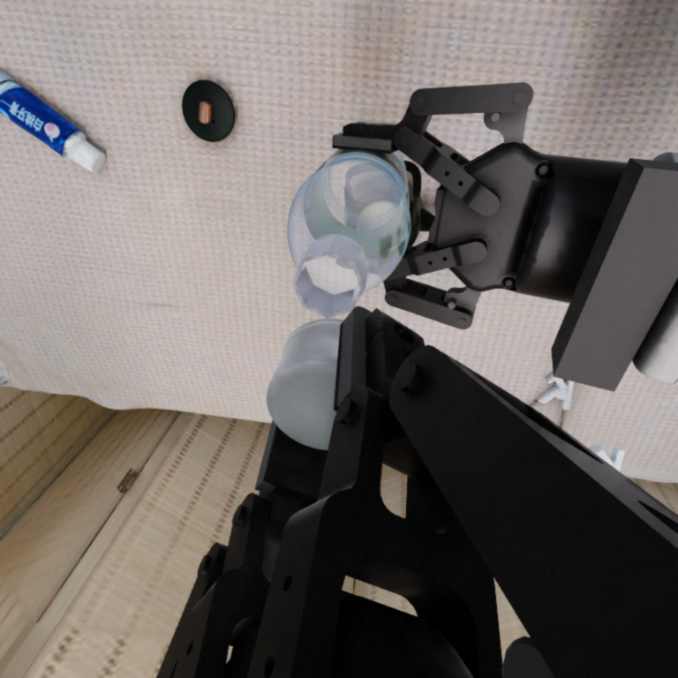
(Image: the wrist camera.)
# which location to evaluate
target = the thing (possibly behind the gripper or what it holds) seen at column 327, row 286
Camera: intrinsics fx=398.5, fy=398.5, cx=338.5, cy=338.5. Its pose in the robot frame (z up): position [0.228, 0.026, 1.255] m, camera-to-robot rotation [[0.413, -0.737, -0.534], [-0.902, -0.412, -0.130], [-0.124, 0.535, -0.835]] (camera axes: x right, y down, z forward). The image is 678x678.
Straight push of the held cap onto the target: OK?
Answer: Not yet. Move the held cap 9.6 mm to the left and 10.3 mm toward the viewer. Then slide it straight on.
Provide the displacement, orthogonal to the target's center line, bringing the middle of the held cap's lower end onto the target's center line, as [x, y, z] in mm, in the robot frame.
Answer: [8.3, 11.3, 0.0]
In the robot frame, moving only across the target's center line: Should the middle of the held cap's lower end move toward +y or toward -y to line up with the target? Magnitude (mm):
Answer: +y, 11.3 mm
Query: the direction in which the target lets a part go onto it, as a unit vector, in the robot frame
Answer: [0.00, 0.00, -1.00]
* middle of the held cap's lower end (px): (335, 364)
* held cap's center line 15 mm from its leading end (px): (326, 395)
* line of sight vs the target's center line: 27 degrees
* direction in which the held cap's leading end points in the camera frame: [0.16, -0.53, 0.83]
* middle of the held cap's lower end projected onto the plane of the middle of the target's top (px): (345, 316)
